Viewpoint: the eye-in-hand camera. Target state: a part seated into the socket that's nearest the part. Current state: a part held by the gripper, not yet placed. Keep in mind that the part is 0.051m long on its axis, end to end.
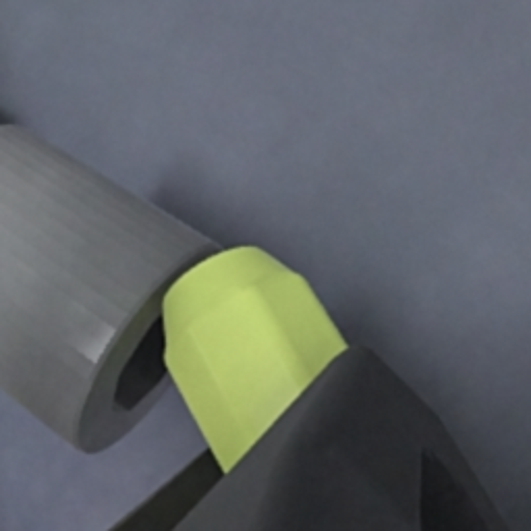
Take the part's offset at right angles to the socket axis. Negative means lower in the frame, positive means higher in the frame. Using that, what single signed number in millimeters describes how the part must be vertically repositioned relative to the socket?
-11.7 mm

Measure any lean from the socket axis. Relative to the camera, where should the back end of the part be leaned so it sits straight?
Away from the camera

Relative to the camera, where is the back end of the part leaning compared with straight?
Toward the camera

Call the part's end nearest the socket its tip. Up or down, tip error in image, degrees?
Up 26°

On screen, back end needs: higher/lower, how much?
Higher, 26°

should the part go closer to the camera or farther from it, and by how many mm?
farther from the camera, 10.9 mm

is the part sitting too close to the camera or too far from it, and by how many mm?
too close to the camera, 10.9 mm

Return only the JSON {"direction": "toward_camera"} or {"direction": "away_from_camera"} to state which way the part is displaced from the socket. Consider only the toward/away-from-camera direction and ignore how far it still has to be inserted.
{"direction": "toward_camera"}
